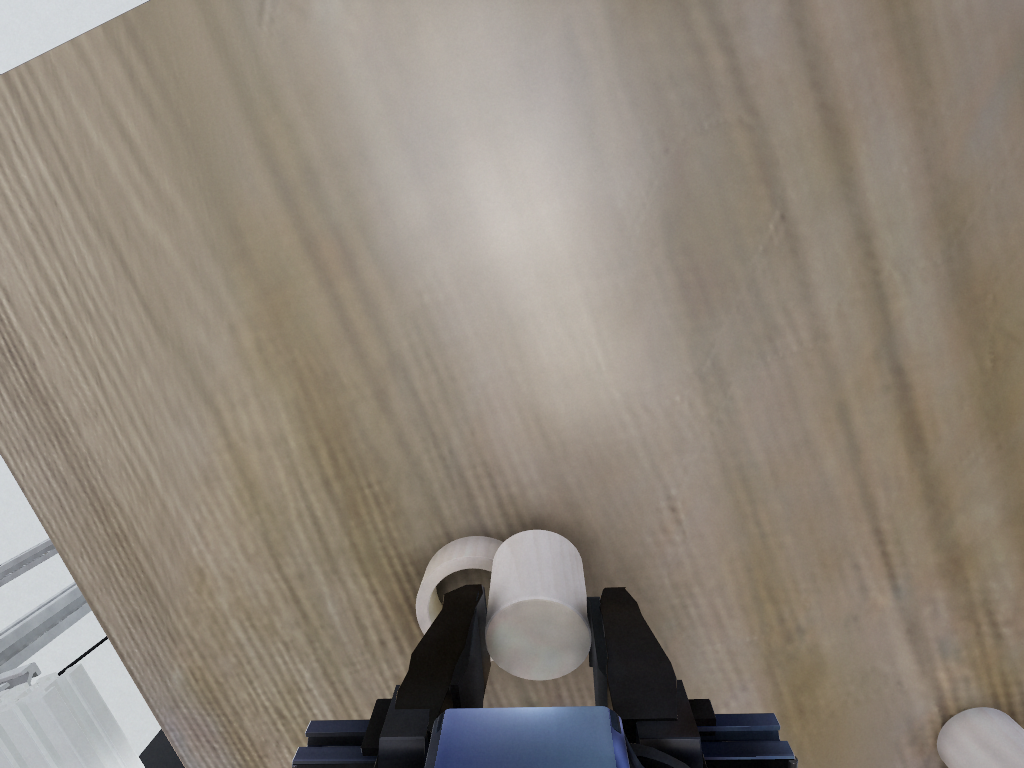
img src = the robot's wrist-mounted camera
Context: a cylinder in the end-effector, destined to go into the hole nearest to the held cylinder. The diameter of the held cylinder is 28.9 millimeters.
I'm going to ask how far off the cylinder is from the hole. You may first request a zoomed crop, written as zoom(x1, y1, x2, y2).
zoom(360, 300, 730, 670)
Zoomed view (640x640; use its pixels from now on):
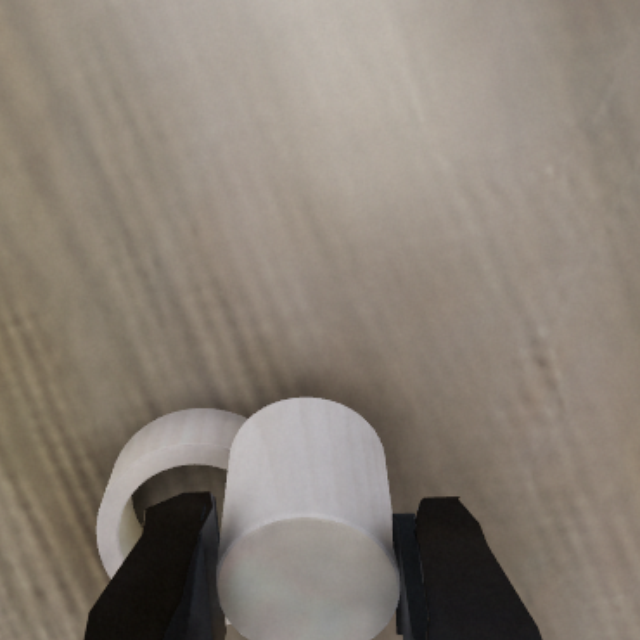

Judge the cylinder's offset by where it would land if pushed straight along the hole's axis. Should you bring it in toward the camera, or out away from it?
Out away from it

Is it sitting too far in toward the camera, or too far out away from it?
Too far in toward the camera

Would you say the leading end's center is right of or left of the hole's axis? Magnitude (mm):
Right, 19.5 mm

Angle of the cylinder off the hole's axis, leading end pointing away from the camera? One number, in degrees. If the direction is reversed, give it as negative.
-7.5
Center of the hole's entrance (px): (198, 539)
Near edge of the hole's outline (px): (203, 465)
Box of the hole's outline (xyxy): [118, 466, 278, 609]
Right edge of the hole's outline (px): (279, 547)
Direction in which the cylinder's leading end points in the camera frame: [0.04, -0.33, 0.94]
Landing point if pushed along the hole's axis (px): (306, 446)
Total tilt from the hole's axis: 7.6 degrees
